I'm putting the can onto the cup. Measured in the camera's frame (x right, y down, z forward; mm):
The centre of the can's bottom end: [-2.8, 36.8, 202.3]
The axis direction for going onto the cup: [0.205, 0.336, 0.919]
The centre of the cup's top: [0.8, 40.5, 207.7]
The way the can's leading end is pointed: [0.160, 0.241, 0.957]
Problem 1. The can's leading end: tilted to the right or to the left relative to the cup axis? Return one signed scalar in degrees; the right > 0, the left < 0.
-3

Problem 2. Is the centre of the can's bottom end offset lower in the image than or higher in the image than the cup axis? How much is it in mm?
2 mm higher

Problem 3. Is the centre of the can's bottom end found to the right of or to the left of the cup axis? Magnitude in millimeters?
2 mm left

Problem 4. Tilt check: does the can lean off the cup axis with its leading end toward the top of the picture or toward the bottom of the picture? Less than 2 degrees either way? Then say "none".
up
